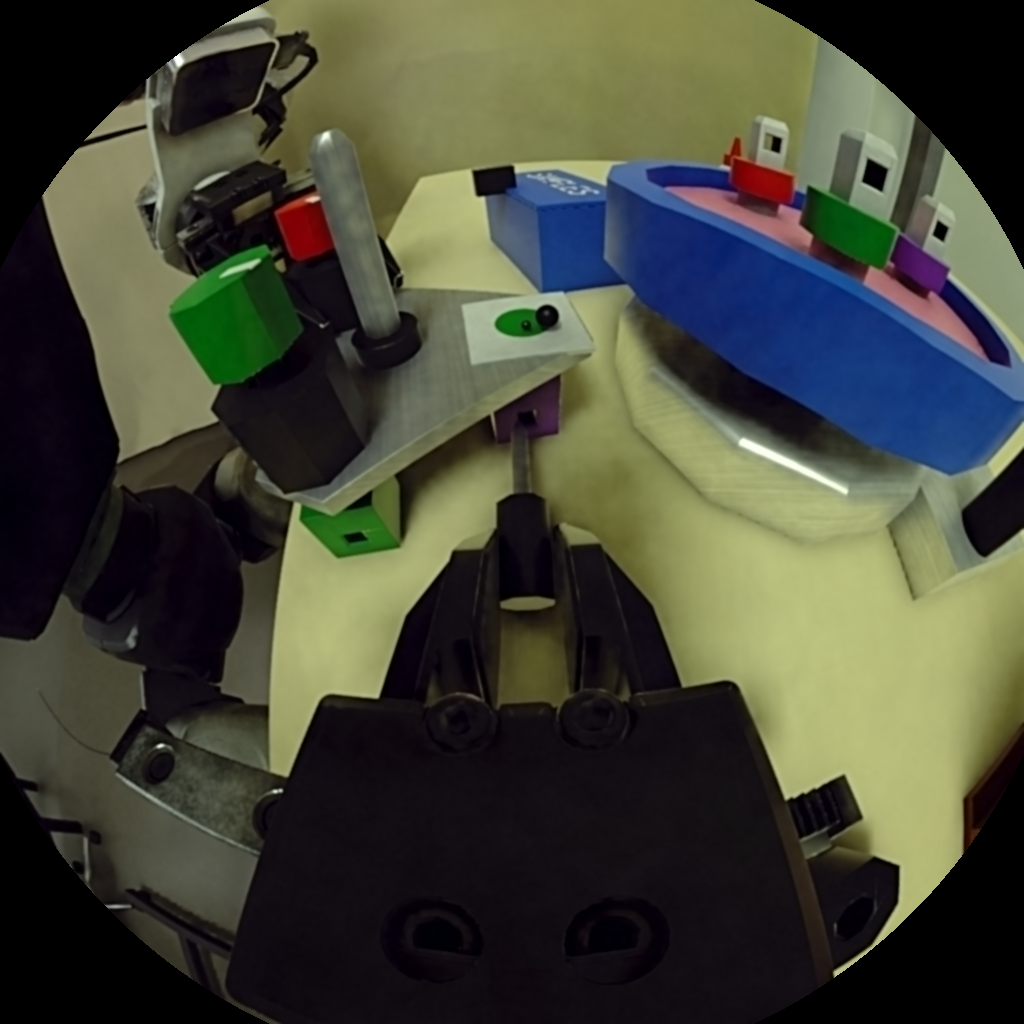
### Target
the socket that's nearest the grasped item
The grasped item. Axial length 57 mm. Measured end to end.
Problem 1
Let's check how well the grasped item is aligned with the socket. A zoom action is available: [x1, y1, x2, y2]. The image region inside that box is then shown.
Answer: [450, 360, 600, 510]
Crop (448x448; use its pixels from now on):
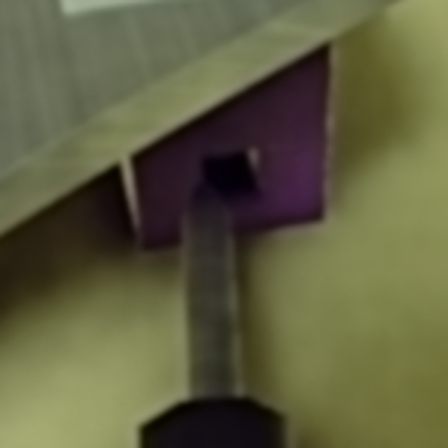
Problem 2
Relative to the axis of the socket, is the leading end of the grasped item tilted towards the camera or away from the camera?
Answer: Towards
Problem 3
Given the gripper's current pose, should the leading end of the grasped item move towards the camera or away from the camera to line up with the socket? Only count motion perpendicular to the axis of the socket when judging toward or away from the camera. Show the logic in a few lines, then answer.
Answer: Leading end at x=204, y=186, socket at x=231, y=177
Gap along the axis ≈ 3.8 mm
Pushed straight in, it lands at x=198, y=161
Its miss has a component of 22.9 px towards the camera
Scale that way ≈ 6.37 px/mm
Offset = 22.9 / 6.37 = 3.6 mm
=> Away
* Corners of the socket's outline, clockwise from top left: x=201, y=161, x=257, y=152, x=259, y=191, x=205, y=201
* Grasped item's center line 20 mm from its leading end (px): x=212, y=347
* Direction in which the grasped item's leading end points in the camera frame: [-0.03, -0.89, 0.45]
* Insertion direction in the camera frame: [-0.16, -0.84, 0.51]
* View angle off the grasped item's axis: 50°
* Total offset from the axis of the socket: 4.7 mm
